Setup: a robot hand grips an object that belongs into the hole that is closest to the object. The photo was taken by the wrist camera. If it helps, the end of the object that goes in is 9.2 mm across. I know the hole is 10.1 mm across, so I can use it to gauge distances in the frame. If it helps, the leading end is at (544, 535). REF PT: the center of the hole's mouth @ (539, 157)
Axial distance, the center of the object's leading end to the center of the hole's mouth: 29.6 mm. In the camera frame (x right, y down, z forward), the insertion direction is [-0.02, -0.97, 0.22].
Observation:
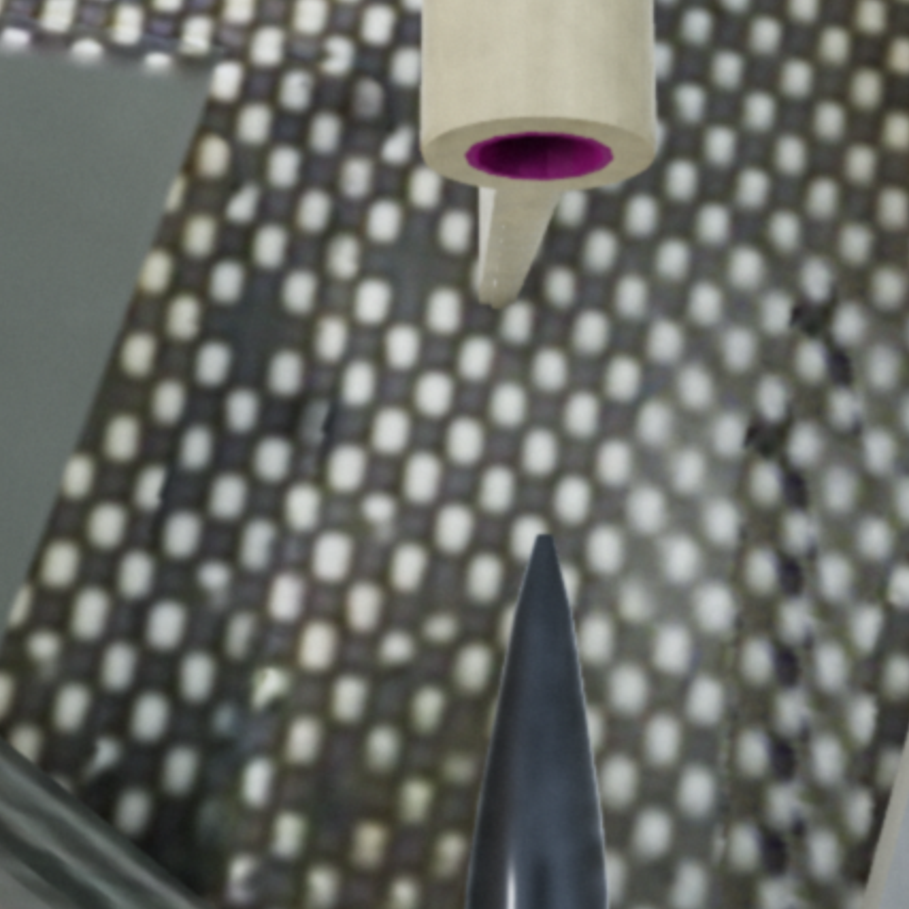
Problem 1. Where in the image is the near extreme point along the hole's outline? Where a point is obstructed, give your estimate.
(539, 135)
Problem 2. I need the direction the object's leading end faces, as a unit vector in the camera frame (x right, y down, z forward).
[0.00, -0.95, 0.32]
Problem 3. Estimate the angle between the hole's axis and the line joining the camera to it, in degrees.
71.2
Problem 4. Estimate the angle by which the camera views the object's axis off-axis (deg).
80.7
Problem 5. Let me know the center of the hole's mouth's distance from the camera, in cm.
11.1 cm
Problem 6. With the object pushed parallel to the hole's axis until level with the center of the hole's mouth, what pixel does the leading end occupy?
(541, 129)
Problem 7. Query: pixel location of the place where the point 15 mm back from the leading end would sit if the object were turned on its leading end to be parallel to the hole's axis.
(546, 762)
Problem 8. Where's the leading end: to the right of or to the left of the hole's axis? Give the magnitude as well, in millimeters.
0 mm
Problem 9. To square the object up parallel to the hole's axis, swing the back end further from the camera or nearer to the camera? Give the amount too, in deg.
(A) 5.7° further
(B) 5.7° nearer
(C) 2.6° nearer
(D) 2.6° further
A
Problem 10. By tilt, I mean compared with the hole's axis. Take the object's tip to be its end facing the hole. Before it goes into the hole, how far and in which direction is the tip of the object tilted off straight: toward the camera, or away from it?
5.7° away from the camera
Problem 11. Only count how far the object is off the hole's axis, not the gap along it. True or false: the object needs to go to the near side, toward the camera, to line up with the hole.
False
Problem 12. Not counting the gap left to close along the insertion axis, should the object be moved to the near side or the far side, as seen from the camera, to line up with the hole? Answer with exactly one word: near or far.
far
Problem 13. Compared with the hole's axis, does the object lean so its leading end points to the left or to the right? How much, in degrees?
1.6° right
